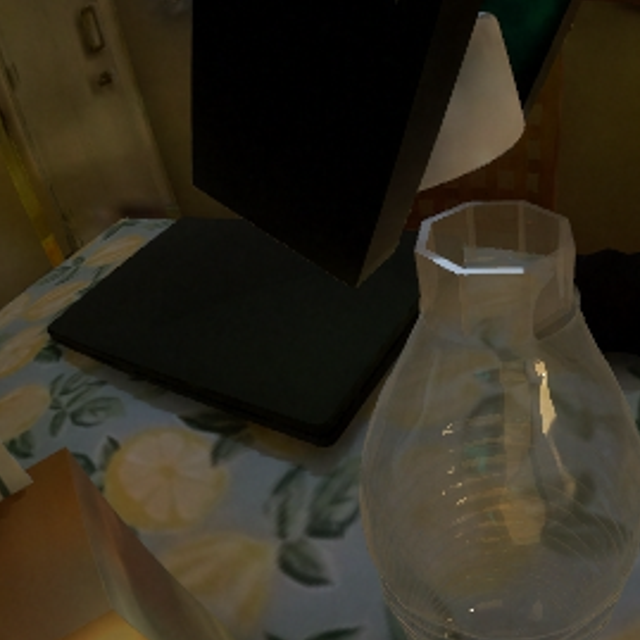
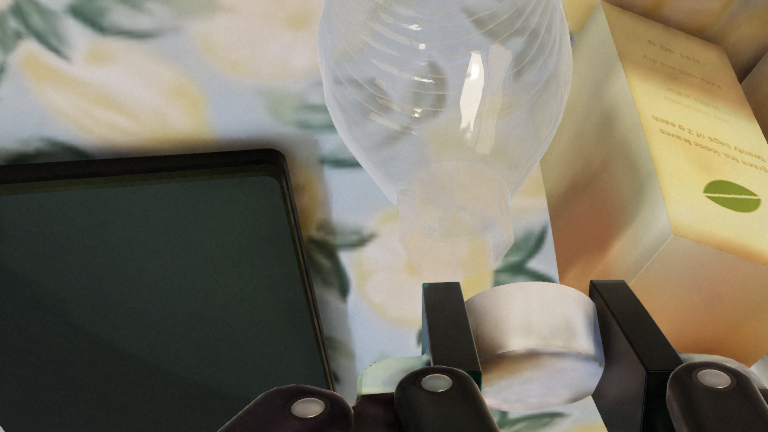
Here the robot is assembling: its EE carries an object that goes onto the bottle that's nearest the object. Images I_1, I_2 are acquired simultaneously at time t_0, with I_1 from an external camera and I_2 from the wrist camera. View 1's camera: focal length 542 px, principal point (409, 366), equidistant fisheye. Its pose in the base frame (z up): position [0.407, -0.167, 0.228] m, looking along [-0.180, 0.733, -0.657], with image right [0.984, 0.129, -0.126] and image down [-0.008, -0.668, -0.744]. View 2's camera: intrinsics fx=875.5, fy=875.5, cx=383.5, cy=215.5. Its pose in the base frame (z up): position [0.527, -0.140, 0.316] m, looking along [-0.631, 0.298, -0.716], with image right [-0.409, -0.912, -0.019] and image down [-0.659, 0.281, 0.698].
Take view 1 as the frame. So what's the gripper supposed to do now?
Tilt the object's back end 9.7 degrees right and 3.4 degrees towards the camera, pivoting on its leading end. Move the object 10.6 mm right and 8.6 mm away from the camera. Then guide it straight on.
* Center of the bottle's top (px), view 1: (495, 232)
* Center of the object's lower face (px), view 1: (403, 159)
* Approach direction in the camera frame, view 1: [0.13, 0.74, 0.66]
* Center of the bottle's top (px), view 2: (456, 241)
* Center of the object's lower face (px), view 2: (523, 316)
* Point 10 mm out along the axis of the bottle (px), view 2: (458, 279)
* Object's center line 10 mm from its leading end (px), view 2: (529, 363)
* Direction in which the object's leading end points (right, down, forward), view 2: [-0.01, -0.81, 0.58]
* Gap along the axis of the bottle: 15.1 mm
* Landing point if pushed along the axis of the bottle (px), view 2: (516, 259)
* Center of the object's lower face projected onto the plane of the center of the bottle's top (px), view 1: (418, 270)
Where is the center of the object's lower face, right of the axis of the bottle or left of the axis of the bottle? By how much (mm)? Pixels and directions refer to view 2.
Right, 11.8 mm
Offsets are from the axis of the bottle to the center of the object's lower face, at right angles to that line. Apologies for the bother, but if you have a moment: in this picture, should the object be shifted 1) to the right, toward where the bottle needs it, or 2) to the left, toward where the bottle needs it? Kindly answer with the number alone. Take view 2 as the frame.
2
